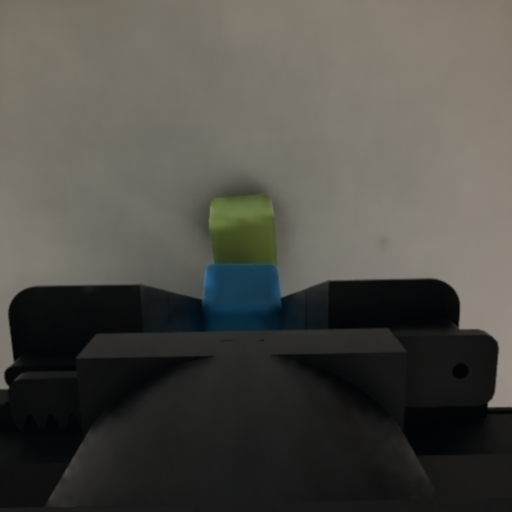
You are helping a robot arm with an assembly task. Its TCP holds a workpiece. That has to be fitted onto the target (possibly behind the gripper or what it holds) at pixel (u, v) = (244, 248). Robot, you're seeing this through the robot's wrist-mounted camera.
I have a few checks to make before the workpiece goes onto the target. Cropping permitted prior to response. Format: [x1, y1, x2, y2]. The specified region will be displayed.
[130, 160, 330, 360]
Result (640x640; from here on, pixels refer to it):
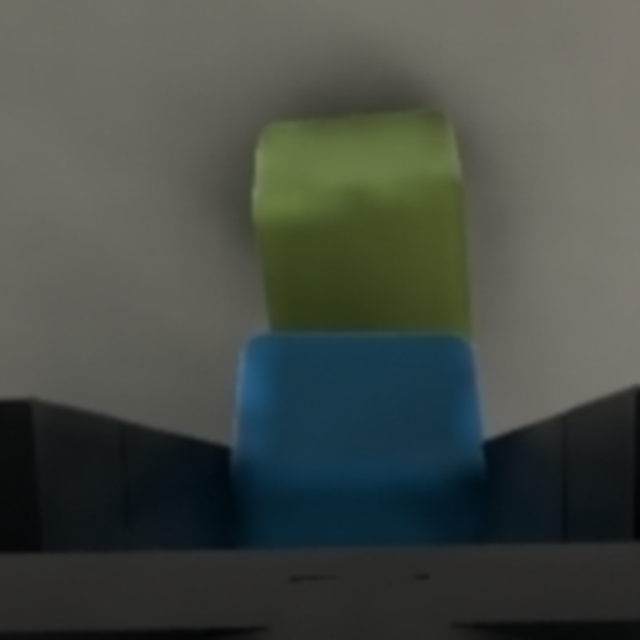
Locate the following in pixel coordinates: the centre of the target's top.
[366, 284]
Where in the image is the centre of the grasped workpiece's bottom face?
[357, 413]
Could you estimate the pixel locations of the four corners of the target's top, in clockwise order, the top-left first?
[255, 205], [460, 186], [471, 358], [278, 376]
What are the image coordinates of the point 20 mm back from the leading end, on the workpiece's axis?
[358, 528]
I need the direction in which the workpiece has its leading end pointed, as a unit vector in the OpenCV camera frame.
[-0.03, -0.56, 0.83]
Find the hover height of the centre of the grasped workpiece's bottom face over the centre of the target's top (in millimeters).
21 mm
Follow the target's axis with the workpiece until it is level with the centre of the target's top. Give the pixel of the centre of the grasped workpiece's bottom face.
[353, 326]
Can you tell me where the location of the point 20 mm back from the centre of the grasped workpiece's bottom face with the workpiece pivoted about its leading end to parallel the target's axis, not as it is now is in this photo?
[361, 515]
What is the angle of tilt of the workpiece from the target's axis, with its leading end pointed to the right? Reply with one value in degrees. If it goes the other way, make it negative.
1
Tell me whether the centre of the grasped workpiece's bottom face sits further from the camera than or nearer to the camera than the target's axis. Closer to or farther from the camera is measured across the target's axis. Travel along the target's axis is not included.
Further
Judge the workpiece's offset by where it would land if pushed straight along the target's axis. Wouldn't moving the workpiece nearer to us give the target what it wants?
Yes
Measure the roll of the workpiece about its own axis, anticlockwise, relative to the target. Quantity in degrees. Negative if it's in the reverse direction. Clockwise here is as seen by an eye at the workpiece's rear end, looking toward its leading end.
-6
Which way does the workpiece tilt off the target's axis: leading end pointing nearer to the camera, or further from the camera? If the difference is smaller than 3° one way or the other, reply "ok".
Nearer
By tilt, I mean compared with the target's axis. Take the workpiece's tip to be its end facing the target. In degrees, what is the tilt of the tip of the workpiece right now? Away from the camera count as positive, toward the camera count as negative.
-5°
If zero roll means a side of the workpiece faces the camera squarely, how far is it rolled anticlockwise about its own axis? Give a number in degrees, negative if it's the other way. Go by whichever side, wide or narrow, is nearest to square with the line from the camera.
-1
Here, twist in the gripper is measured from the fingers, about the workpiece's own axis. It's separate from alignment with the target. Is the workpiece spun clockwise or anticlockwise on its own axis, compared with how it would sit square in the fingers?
Clockwise
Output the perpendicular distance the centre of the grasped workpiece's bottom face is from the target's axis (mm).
6 mm
